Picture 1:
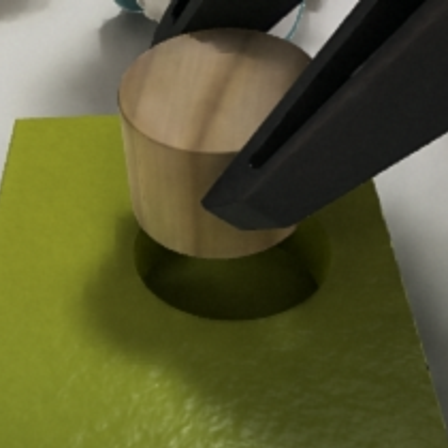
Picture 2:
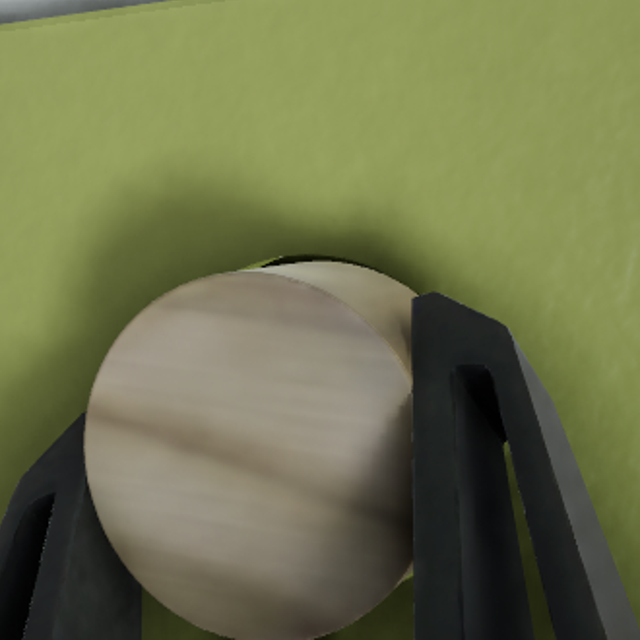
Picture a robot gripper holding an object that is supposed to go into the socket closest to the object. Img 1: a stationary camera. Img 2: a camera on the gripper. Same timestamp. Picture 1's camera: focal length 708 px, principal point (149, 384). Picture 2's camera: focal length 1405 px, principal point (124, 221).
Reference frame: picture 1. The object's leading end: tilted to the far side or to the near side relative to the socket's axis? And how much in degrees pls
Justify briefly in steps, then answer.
Leading end at (219, 194)
20 mm back along its center line: (219, 94)
If it were straight, that would be at (223, 88)
The difference has a component of 5.6 px to the near side
At about 3.5 px/mm, that's 5.6 / 3.5 = 1.6 mm
Its back end leans asin(1.6 / 20) = 5° that way, so its leading end points to the far side
Answer: far side, 5°
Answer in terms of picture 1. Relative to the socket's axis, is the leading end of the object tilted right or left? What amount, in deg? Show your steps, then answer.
Leading end at (219, 194)
20 mm back along its center line: (219, 94)
If it were straight, that would be at (223, 88)
The difference has a component of 3.3 px left
At about 6.52 px/mm, that's 3.3 / 6.52 = 0.5 mm
Its back end leans asin(0.5 / 20) = 1° that way, so its leading end points right
Answer: right, 1°
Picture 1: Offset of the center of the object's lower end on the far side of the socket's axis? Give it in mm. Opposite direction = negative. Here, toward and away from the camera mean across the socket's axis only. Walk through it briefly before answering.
Picture 1: leading end at (219, 194), socket at (231, 248)
Picture 2: leading end at (325, 421), socket at (311, 427)
Let g be the gap along the axis, d the offset away from picture 1's camera, and s the offset to the right in picture 1
s ≈ -2.5 mm
In picture 1 it looks 9.3 mm out along the axis: 0.75 g + 0.66 d + 0.01 s = 9.3
In picture 2 it looks -1.5 mm out along the axis: 0.29 g - 0.74 d + 0.6 s = -1.5
Solving: g = 9.2 mm, d = 3.6 mm
Answer: 3.6
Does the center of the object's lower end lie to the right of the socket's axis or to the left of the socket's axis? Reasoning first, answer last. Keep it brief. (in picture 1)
Leading end at (219, 194), socket at (231, 248)
Gap along the axis ≈ 9.2 mm
Pushed straight in, it lands at (218, 235)
Its miss has a component of 13.5 px left
Scale that way ≈ 5.42 px/mm
Offset = 13.5 / 5.42 = 2.5 mm
Answer: left
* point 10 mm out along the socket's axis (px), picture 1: (233, 204)
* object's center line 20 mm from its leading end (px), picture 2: (254, 455)
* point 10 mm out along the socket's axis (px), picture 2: (287, 445)
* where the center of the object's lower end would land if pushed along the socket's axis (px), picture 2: (345, 405)
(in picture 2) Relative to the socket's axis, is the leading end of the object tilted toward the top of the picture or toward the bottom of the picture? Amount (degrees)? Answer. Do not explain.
down, 1°
